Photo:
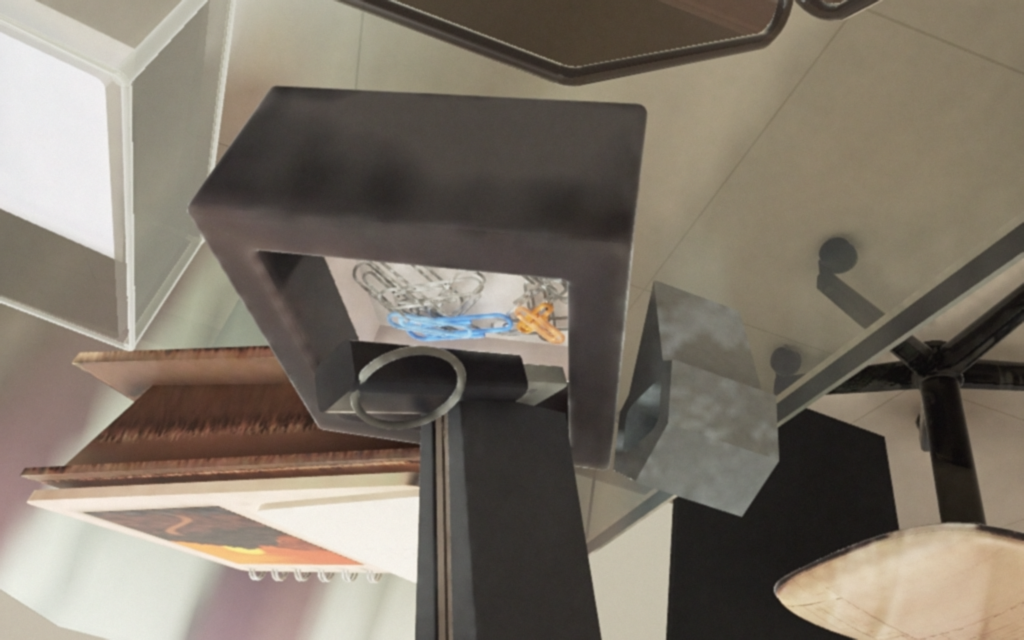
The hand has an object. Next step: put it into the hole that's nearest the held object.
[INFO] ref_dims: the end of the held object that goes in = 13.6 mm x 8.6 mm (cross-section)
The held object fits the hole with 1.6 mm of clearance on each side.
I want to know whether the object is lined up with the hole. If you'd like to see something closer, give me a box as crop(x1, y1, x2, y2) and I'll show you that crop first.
crop(260, 80, 710, 530)
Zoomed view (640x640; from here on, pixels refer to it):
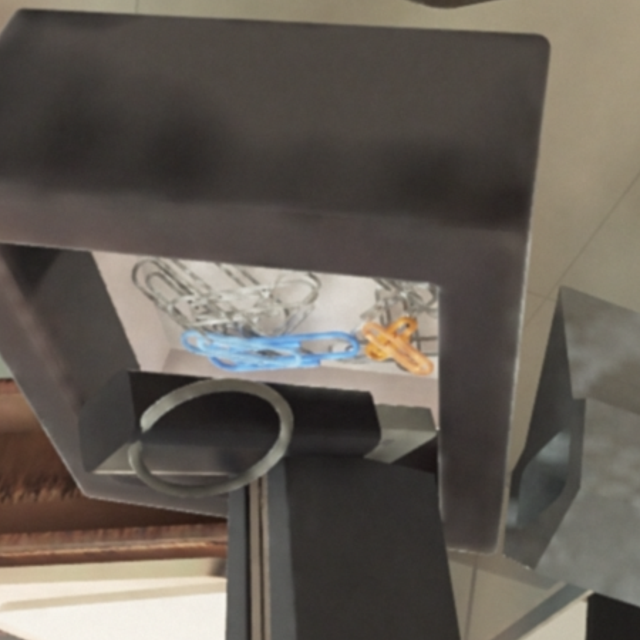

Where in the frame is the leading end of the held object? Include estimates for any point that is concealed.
(407,436)

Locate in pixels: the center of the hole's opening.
(542,479)

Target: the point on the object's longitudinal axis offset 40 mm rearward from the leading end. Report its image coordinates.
(159,424)

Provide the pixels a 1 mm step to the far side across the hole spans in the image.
2.4

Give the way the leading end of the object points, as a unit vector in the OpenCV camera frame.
[0.76, 0.10, 0.64]

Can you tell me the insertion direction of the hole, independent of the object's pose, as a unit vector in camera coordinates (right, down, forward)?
[0.94, 0.33, 0.13]

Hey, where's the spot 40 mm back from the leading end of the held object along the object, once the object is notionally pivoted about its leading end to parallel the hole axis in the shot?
(140,346)

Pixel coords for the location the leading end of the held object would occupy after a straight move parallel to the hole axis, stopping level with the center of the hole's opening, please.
(547,483)

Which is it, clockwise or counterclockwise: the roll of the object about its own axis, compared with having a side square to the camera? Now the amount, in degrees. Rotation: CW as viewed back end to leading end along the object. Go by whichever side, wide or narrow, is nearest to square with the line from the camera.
Counterclockwise, 24.6°

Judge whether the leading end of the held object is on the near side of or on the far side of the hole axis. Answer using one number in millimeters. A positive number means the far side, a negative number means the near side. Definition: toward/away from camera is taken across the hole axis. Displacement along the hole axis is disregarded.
-2.7

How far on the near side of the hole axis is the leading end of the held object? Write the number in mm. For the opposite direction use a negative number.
2.7

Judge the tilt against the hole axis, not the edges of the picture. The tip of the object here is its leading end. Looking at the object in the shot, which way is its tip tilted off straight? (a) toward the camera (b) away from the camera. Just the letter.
b

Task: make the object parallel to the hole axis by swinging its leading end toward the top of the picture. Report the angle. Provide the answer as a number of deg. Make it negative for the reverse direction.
-11.4
